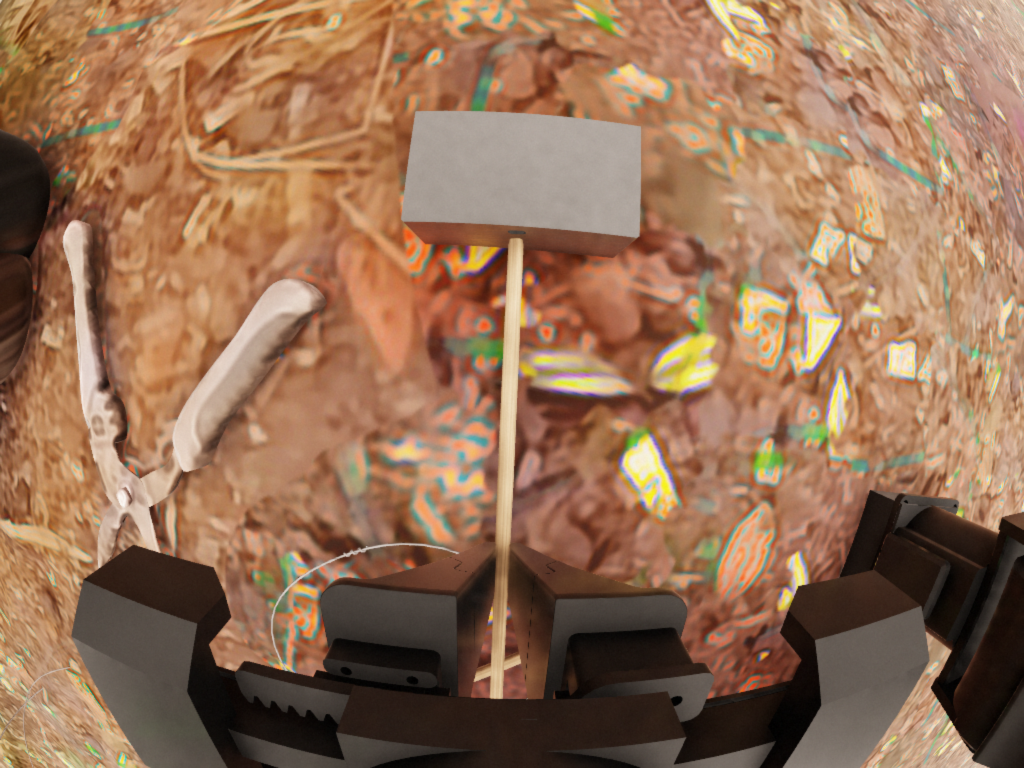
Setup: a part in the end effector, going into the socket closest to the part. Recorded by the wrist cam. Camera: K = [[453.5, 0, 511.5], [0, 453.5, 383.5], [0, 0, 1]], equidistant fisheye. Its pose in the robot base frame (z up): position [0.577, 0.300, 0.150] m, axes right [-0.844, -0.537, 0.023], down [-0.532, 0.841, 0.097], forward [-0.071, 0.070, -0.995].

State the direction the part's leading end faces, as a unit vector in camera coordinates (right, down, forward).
[0.04, -1.00, 0.00]
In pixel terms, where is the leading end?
(516, 240)
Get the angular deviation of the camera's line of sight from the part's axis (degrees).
71.9 deg
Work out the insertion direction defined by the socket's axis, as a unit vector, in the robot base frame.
[0.47, -0.88, 0.00]
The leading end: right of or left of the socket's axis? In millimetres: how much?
0 mm
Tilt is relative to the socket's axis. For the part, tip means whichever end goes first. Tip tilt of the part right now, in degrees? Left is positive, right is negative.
+1.6°
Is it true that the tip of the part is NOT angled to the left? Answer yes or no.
no
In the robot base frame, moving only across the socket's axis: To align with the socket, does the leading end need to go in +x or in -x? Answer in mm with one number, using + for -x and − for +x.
0
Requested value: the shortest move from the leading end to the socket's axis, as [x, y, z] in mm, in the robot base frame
[0.1, 0.0, 7.8]
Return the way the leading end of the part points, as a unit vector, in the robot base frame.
[0.49, -0.86, -0.09]
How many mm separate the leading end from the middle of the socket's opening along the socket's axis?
1 mm
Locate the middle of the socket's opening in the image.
(516, 232)
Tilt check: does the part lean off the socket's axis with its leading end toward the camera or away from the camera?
Away
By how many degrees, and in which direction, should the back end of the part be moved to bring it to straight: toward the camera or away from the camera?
5.4°, away from the camera
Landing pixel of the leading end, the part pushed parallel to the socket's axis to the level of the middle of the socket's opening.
(516, 237)
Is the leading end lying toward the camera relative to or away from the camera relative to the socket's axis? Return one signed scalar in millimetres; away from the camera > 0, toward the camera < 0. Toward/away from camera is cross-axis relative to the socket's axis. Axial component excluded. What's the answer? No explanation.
8
